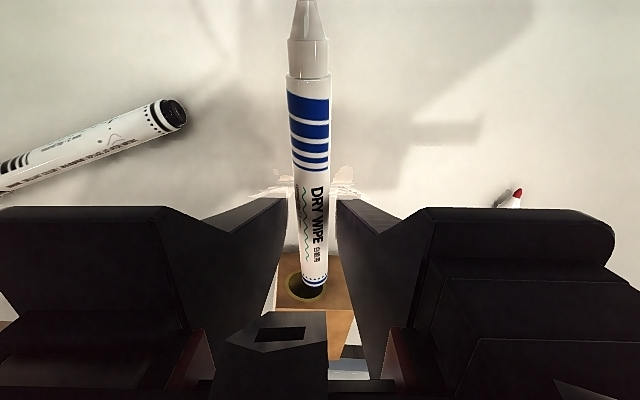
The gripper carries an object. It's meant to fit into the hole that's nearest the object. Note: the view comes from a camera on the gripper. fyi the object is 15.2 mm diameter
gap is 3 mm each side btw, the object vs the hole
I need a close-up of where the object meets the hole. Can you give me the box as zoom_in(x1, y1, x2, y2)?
zoom_in(220, 190, 380, 350)
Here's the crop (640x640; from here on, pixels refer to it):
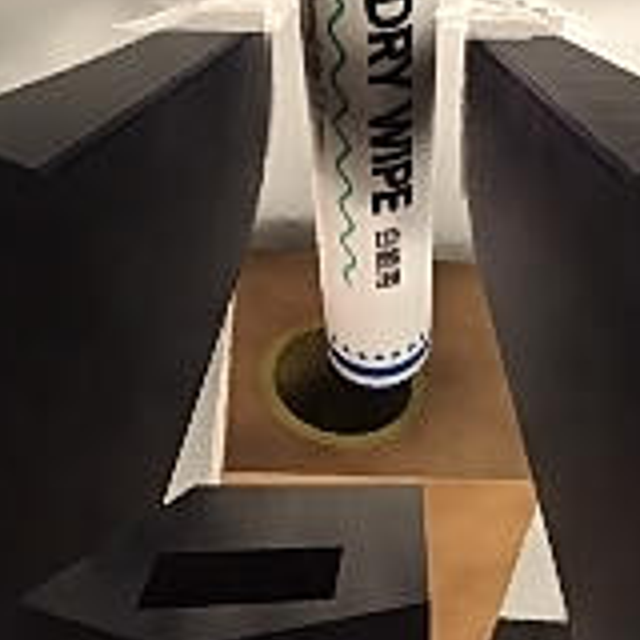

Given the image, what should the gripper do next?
Tilt the object's back end 8° right and 14° to the far side, pivoting on its leading end. Shift the object 5 mm left. Then push it straight in.

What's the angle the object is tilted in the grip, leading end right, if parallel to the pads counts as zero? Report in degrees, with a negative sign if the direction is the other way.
0
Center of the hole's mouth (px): x=343, y=377
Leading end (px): x=379, y=358
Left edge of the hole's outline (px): x=275, y=362
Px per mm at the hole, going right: 6.6
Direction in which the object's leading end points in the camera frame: [0.00, 0.78, 0.63]
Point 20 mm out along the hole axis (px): x=363, y=275
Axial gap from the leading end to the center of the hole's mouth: 4 mm
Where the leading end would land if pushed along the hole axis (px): x=374, y=379
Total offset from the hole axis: 5 mm
